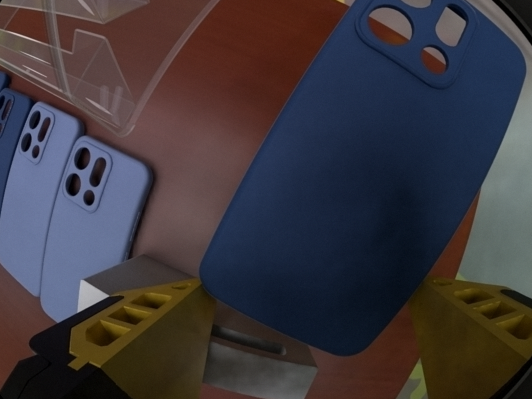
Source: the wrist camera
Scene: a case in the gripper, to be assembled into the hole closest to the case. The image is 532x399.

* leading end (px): [276, 325]
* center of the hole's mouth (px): [205, 327]
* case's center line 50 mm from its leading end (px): [347, 221]
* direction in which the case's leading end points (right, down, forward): [-0.51, 0.85, 0.11]
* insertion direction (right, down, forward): [-0.33, 0.93, -0.15]
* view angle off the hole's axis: 61°
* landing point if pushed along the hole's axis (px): [264, 356]
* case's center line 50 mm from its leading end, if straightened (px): [319, 206]

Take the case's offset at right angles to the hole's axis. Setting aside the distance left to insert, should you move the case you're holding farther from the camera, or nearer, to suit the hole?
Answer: Farther

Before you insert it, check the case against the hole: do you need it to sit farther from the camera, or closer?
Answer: Farther

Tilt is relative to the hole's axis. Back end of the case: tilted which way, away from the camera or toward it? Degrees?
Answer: Toward the camera, 16°

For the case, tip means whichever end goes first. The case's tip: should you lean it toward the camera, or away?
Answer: toward

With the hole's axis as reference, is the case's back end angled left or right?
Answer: right

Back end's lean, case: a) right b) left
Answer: a

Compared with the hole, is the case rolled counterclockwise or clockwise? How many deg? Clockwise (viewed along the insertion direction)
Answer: clockwise, 6°

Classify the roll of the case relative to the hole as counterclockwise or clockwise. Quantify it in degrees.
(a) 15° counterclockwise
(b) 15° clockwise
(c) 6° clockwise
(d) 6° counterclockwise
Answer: c
